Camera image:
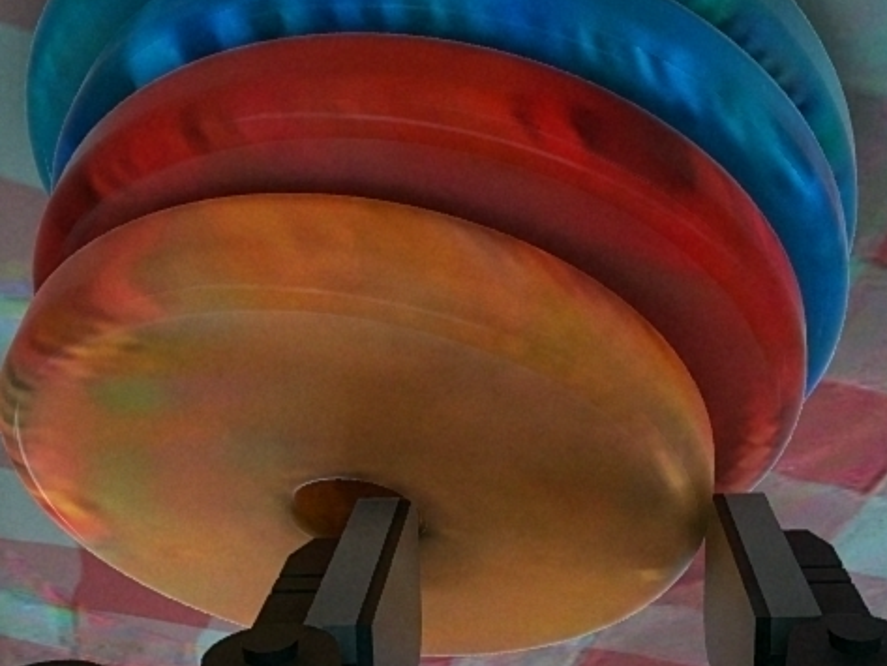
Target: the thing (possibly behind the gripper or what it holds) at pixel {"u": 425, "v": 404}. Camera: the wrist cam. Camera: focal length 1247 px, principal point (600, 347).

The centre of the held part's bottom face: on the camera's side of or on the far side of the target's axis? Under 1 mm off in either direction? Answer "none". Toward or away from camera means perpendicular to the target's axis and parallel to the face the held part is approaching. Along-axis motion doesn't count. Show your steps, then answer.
Leading end at (378, 418), target at (425, 404)
Gap along the axis ≈ 0.7 mm
Pushed straight on, it lands at (379, 414)
Its miss has a component of 18.4 px away from the camera
Scale that way ≈ 4.31 px/mm
Offset = 18.4 / 4.31 = 4.3 mm
Final answer: Far side

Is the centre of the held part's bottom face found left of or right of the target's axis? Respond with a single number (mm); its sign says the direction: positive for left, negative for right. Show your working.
Leading end at (378, 418), target at (425, 404)
Gap along the axis ≈ 0.7 mm
Pushed straight on, it lands at (379, 414)
Its miss has a component of 43.2 px left
Scale that way ≈ 7.76 px/mm
Offset = 43.2 / 7.76 = 5.6 mm
Final answer: 5.6
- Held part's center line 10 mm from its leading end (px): (363, 483)
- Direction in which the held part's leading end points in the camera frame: [0.07, -0.78, 0.62]
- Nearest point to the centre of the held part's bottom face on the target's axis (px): (424, 408)
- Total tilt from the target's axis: 0°
